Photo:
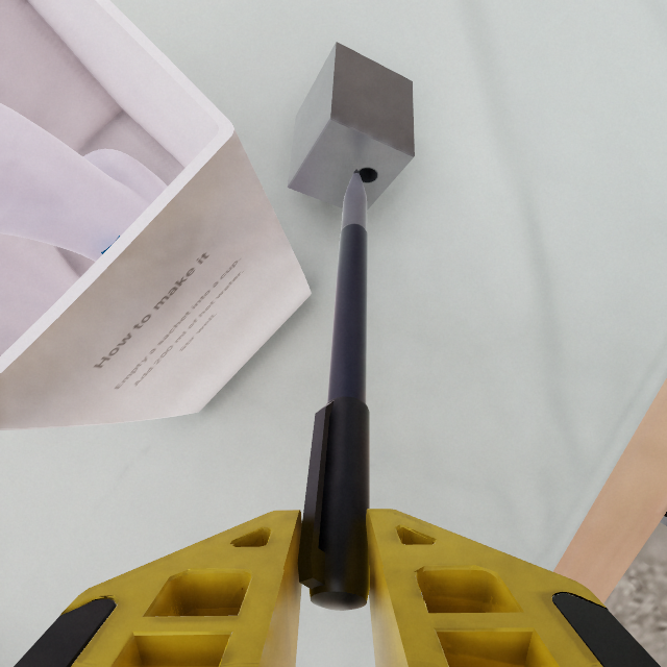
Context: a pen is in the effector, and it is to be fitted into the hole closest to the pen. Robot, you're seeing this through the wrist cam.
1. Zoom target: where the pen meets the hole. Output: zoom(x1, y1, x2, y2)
zoom(310, 110, 440, 240)
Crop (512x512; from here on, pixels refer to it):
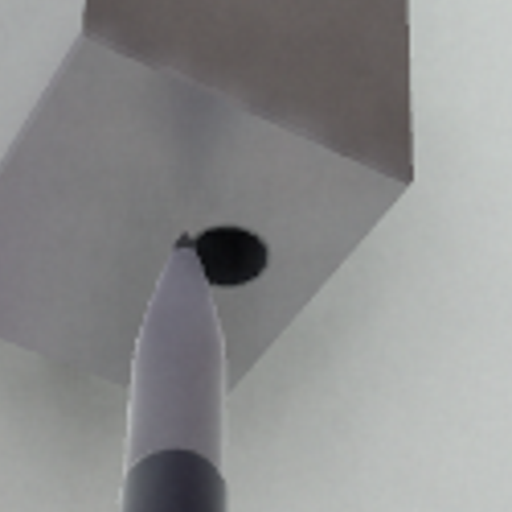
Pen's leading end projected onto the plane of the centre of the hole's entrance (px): (185, 212)
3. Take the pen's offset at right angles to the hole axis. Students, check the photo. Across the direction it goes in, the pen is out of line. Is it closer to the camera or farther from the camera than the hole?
Closer
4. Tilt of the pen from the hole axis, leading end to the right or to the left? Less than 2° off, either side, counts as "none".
none
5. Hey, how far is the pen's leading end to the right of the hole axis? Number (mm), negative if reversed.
-4.1
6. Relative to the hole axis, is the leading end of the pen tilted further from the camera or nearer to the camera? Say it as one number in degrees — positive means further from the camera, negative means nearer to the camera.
+17.5
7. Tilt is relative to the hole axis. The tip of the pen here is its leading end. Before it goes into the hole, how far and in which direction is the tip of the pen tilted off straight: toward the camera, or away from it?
17.5° away from the camera
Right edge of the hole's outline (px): (266, 257)
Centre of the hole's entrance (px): (227, 257)
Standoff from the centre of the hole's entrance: 2.9 mm
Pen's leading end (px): (184, 235)
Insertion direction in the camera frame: [0.05, -0.89, 0.45]
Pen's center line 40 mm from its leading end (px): (172, 483)
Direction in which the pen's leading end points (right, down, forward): [0.06, -0.71, 0.70]
